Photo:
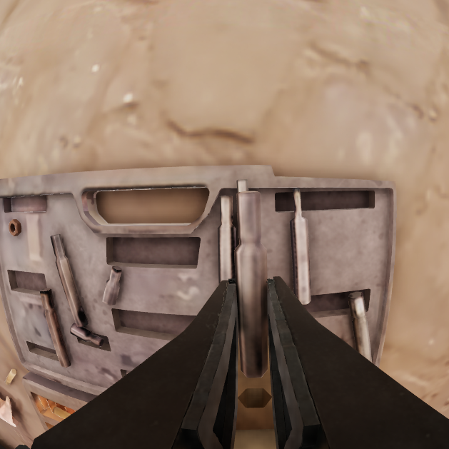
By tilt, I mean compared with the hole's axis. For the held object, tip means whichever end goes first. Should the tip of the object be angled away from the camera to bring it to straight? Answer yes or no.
no
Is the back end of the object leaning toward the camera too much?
Yes
